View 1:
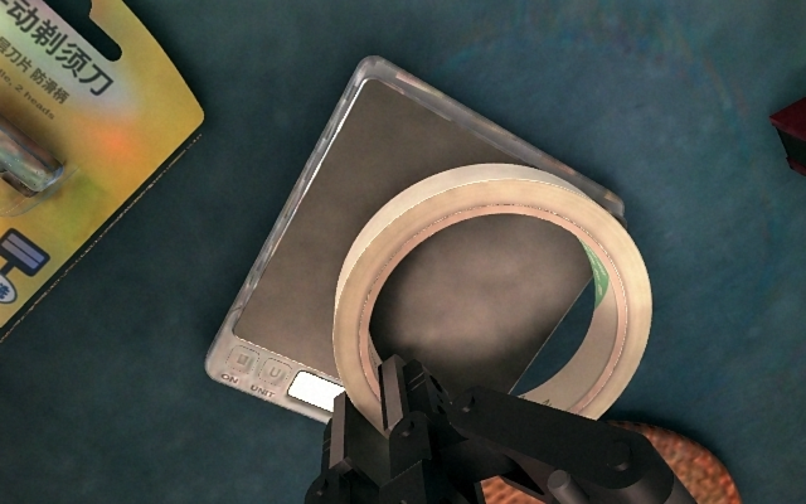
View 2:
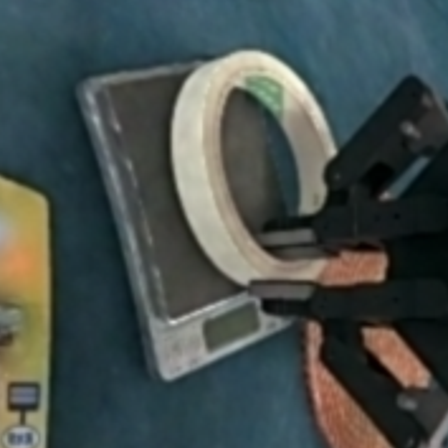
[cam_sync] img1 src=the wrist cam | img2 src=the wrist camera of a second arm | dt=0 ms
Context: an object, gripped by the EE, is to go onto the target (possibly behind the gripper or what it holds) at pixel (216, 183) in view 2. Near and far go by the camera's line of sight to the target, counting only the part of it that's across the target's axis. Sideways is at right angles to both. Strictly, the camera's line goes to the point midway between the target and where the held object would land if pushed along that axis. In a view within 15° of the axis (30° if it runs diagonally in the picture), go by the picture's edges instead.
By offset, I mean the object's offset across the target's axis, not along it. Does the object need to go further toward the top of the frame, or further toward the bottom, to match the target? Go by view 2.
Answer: Further toward the bottom

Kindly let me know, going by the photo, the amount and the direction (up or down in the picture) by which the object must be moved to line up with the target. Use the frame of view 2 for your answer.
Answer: Down, 2.0 mm

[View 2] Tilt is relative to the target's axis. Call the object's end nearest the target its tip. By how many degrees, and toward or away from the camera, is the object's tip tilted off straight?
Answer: 3 degrees, away from the camera.

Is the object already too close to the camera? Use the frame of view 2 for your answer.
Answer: No
